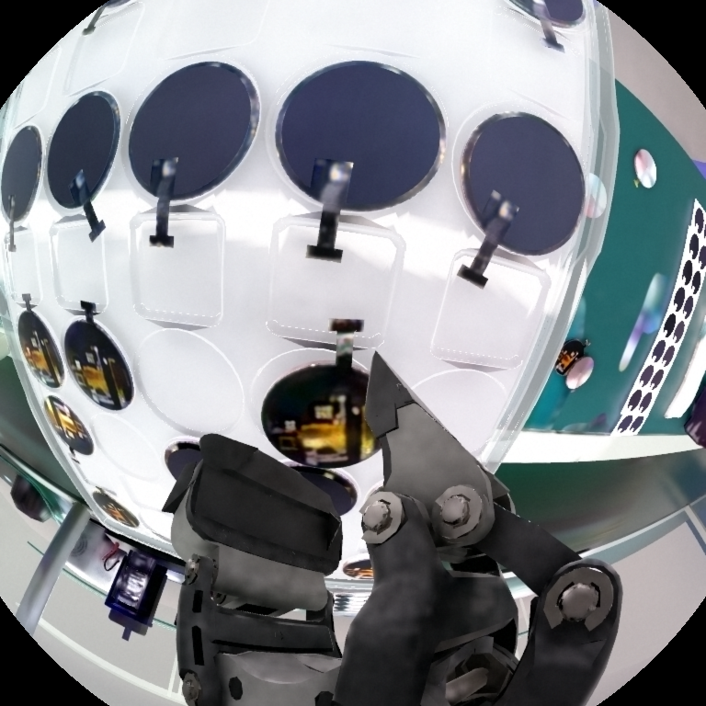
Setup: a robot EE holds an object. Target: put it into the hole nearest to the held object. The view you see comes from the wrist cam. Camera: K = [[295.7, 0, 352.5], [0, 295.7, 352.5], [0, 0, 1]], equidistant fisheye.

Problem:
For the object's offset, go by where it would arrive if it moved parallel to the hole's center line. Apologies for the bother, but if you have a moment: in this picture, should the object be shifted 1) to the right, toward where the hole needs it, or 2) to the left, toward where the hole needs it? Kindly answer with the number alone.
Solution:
2

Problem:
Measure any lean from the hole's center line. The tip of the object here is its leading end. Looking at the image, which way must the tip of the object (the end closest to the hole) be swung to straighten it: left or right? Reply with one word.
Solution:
right

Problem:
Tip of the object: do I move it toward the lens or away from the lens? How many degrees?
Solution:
Toward the lens, 2°

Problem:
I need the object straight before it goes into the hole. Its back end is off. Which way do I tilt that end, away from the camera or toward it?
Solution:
Away from the camera.

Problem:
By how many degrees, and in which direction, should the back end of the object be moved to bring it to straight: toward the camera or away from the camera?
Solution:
2°, away from the camera
